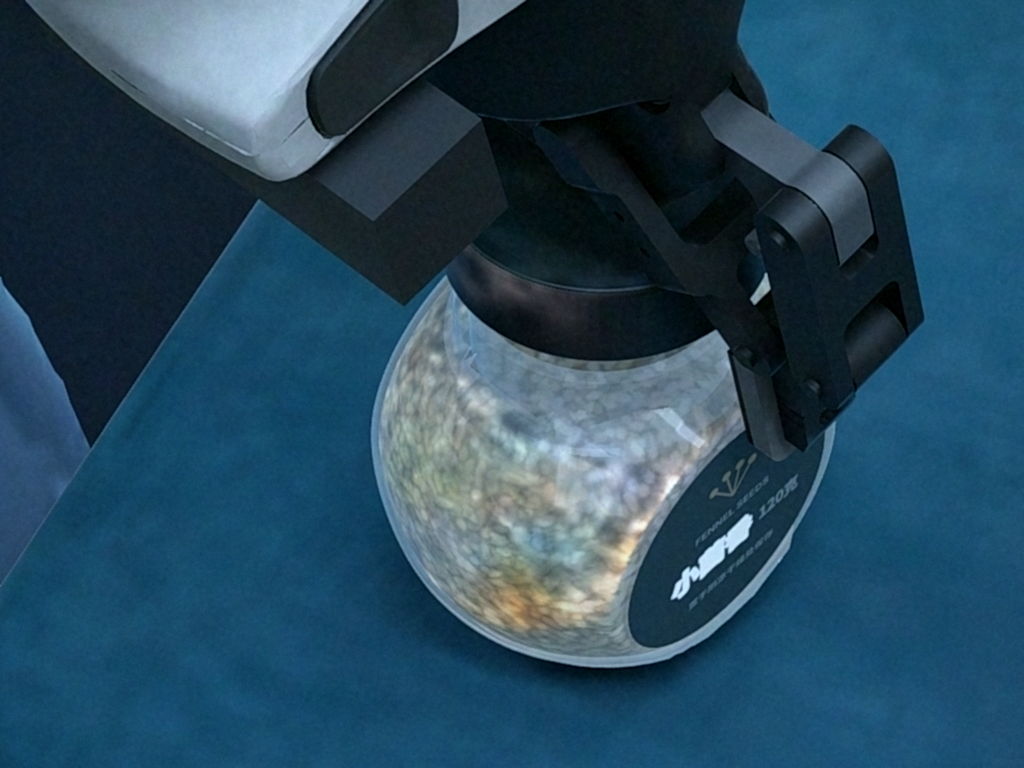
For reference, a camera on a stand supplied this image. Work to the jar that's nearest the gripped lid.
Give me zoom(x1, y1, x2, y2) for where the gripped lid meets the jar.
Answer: zoom(370, 0, 920, 550)
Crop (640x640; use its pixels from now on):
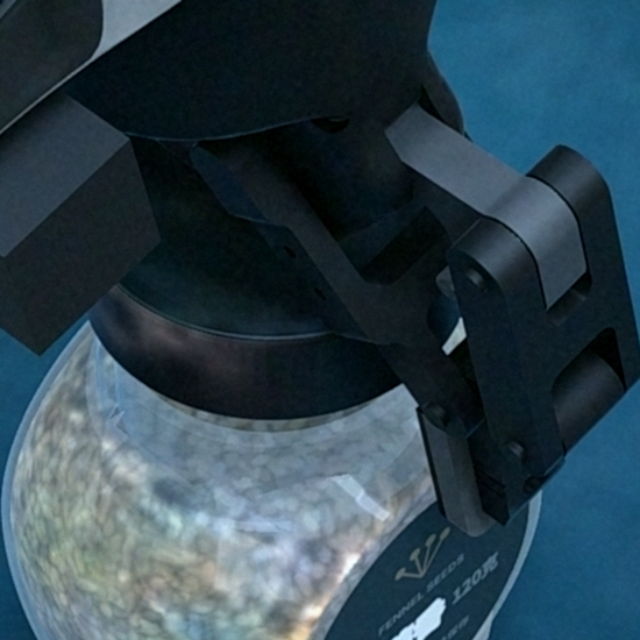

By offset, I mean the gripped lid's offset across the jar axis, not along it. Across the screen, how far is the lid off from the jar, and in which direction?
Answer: 0.8 mm to the right

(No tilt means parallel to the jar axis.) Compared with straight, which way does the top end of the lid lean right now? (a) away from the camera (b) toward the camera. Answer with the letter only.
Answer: a

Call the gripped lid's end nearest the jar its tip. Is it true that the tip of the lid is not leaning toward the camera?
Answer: No

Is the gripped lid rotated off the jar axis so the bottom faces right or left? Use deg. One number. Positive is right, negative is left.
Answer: 0

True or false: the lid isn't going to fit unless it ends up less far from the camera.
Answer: True

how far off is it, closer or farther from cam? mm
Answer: farther, 1.2 mm
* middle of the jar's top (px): (270, 303)
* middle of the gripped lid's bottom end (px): (275, 276)
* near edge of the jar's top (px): (273, 448)
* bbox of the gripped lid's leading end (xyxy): [81, 137, 470, 423]
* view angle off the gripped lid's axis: 43°
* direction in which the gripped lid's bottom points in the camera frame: [0.04, 0.65, 0.76]
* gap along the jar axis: 5.7 mm
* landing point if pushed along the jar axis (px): (275, 297)
